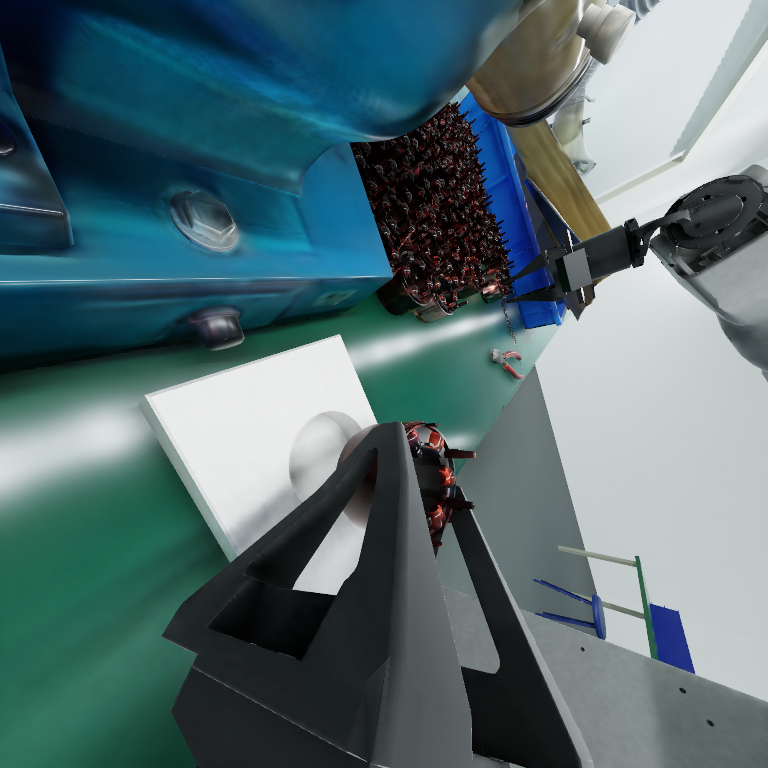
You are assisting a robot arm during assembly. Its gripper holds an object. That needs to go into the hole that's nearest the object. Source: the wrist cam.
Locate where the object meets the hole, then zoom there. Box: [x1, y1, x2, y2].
[230, 330, 530, 630]
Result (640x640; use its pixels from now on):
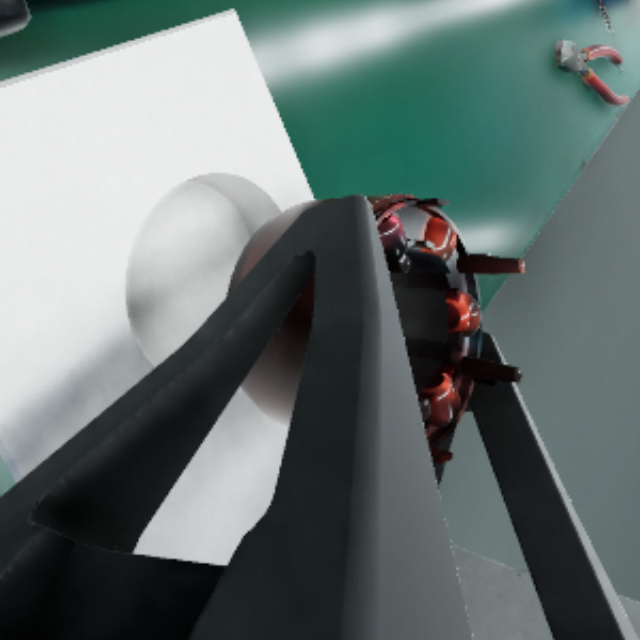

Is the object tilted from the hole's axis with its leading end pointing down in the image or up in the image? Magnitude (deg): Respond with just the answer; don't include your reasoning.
1 degree up

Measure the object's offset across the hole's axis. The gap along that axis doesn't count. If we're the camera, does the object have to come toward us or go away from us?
toward us
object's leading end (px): (305, 307)
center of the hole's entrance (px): (222, 274)
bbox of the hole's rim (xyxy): [125, 172, 296, 387]
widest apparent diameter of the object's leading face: 210 px
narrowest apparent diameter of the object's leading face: 143 px
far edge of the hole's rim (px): (296, 280)
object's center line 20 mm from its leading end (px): (371, 314)
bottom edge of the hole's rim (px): (209, 387)
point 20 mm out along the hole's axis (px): (276, 276)
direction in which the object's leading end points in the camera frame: [-0.72, 0.16, 0.67]
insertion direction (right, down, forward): [-0.73, 0.18, 0.66]
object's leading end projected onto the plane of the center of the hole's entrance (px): (256, 303)
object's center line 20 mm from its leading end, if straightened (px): (372, 312)
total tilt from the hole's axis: 1 degree
